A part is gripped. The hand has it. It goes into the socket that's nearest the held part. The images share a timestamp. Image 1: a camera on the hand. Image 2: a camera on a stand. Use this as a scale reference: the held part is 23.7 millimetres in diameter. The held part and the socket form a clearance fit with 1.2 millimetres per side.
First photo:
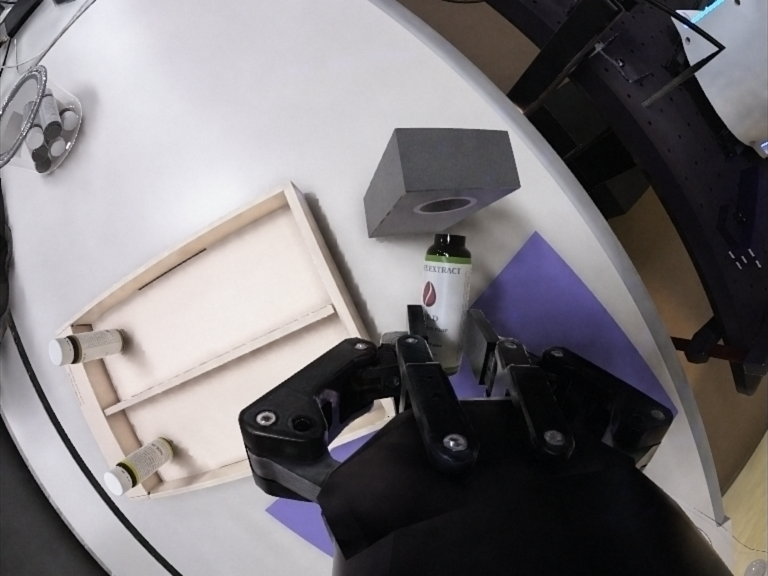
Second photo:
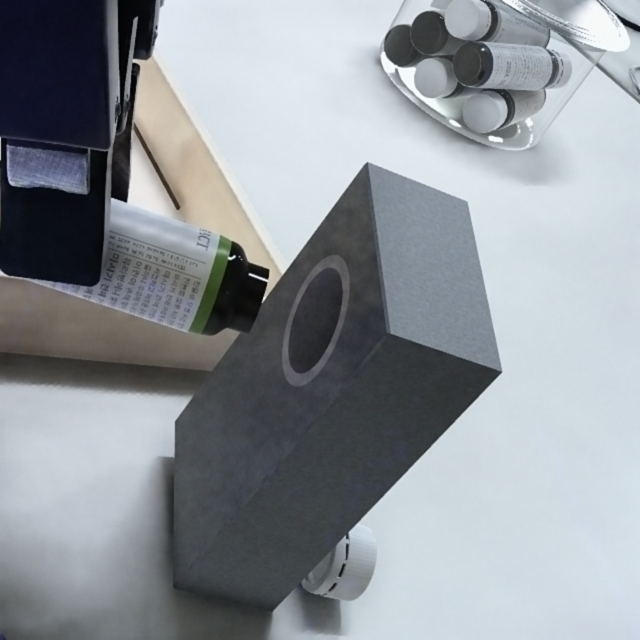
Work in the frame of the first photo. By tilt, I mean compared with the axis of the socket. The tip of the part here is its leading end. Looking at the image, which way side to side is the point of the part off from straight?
Right
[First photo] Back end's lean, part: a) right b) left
b
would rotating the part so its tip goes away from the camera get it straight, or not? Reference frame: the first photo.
yes
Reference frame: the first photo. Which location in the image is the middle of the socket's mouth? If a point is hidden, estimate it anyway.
(445, 205)
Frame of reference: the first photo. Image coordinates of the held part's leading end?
(450, 235)
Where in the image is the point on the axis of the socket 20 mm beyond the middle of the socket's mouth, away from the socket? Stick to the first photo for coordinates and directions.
(451, 245)
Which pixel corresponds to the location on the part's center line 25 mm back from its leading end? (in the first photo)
(446, 285)
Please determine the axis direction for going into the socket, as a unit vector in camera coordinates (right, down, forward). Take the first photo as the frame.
[-0.14, -0.99, 0.01]
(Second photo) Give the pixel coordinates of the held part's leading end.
(257, 301)
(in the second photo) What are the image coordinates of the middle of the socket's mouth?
(314, 320)
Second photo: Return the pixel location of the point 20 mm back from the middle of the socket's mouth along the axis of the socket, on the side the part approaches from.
(238, 294)
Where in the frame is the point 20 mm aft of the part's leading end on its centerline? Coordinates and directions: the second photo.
(175, 274)
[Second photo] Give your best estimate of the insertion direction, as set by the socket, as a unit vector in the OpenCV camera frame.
[0.87, 0.29, 0.39]
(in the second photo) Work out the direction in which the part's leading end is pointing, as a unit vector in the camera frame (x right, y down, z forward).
[0.93, 0.31, 0.17]
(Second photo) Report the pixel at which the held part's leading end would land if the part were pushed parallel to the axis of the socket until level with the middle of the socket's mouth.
(314, 320)
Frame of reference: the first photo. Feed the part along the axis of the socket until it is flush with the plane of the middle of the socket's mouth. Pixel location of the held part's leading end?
(445, 205)
